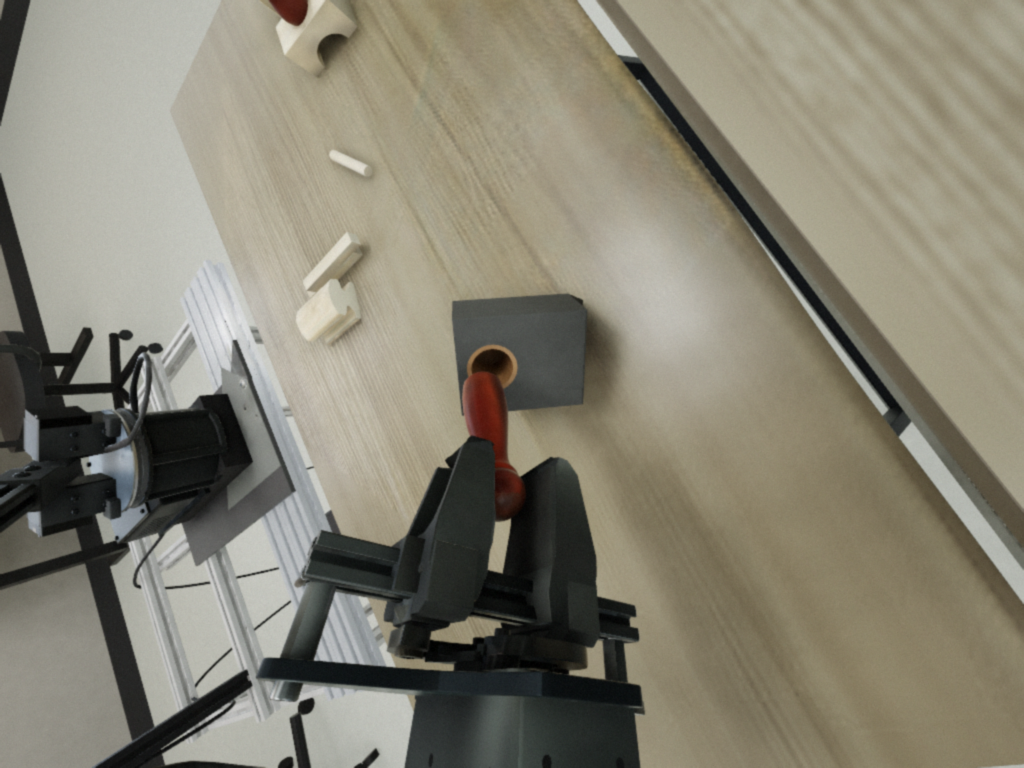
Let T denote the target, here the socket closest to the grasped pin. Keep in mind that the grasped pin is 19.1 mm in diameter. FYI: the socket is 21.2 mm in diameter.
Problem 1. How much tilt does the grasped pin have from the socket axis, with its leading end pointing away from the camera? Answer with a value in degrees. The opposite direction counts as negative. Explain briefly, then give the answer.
Leading end at (482, 387)
50 mm back along its center line: (493, 464)
If it were straight, that would be at (491, 447)
The difference has a component of 18.2 px away from the camera
At about 2.33 px/mm, that's 18.2 / 2.33 = 7.8 mm
Its back end leans asin(7.8 / 50) = 9° that way, so its leading end points toward the camera
=> -9
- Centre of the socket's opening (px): (492, 368)
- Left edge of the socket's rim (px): (471, 372)
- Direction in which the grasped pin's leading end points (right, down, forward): [-0.14, -0.55, 0.82]
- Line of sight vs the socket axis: 23°
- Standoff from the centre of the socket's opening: 19.4 mm
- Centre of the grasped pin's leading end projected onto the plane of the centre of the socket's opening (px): (479, 370)
